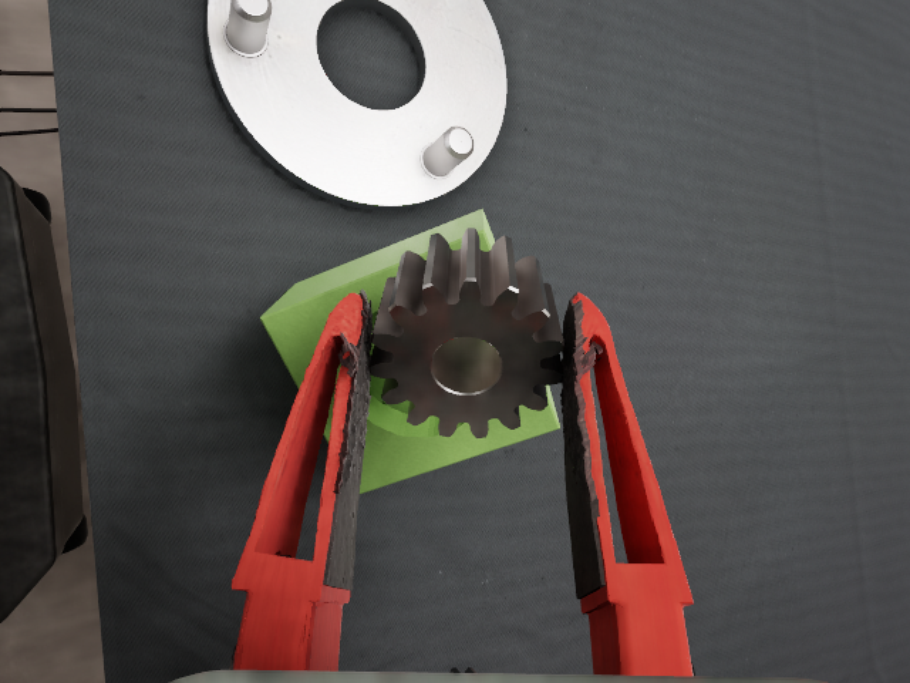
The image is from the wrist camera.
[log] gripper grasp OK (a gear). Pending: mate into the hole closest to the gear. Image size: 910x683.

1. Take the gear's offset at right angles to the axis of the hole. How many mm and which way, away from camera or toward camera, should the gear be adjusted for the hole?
33.3 mm away from the camera.
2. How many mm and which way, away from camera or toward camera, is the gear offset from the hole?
33.3 mm toward the camera.
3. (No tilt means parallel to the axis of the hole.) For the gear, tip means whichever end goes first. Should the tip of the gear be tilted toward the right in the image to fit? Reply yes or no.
yes
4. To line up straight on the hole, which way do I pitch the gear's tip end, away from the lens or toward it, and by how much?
Away from the lens, 12.2°
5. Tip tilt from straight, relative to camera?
12.2° toward the camera.
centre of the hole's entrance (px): (416, 372)
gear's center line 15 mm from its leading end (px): (467, 339)
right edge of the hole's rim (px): (489, 384)
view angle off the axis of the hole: 24.9°
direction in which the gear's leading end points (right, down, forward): [0.03, -0.55, 0.83]
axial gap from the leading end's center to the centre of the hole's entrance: 28.5 mm
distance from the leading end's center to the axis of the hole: 35.2 mm
